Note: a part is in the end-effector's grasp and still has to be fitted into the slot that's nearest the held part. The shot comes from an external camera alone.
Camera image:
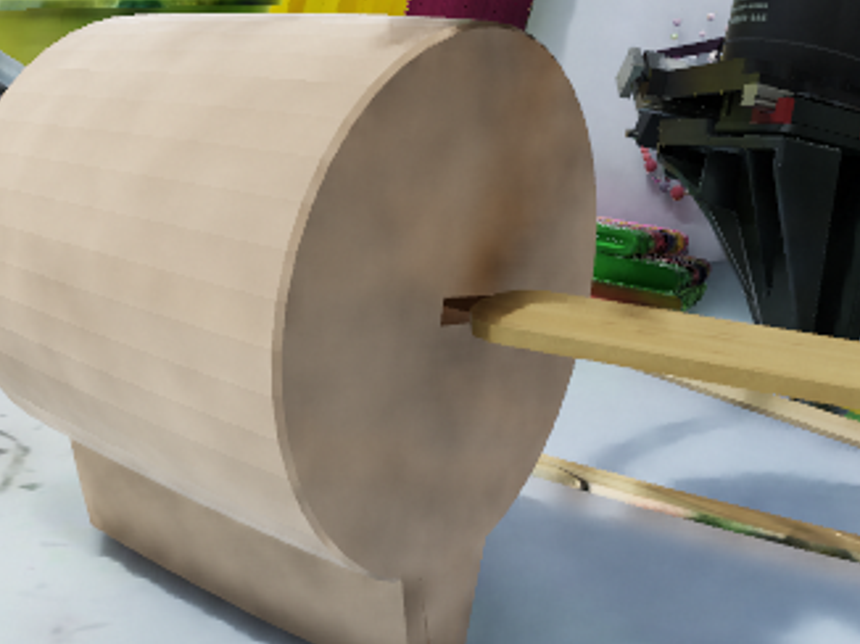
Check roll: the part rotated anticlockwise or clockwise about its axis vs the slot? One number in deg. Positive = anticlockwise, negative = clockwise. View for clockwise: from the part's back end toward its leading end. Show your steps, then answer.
Across its leading end, its midline runs from [479, 299] to [480, 317]
Matched to the slot, that would run from [481, 299] to [479, 317]
So it's rolled about 15° anticlockwise
=> 15

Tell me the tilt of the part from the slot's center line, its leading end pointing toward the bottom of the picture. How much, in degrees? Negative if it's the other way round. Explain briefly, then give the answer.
Leading end at [480, 308]
30 mm back along its center line: [769, 358]
If it were straight, that would be at [766, 373]
The difference has a component of 15.2 px toward the top of the picture
At about 11.26 px/mm, that's 15.2 / 11.26 = 1.3 mm
Its back end leans asin(1.3 / 30) = 2° that way, so its leading end points toward the bottom of the picture
=> 2

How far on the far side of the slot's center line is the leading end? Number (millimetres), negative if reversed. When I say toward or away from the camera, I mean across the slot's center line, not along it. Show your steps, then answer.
Leading end at [480, 308], slot at [474, 309]
Gap along the axis ≈ 0.9 mm
Pushed straight in, it lands at [472, 306]
Its miss has a component of 2.5 px nearer to the camera
Scale that way ≈ 5.1 px/mm
Offset = 2.5 / 5.1 = 0.5 mm
=> -0.5

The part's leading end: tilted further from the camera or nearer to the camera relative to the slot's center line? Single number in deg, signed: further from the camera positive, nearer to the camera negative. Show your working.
If it were straight, the part would be seen about 59° from end-on
It's seen about 59° from end-on
Its back end leans 59 - 59 = 0°
=> 0

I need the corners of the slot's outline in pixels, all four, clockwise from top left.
[444, 297], [505, 294], [501, 319], [440, 326]

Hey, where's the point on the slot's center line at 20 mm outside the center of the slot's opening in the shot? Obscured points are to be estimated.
[654, 350]

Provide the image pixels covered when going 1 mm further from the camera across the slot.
5.1

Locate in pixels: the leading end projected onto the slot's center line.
[482, 311]
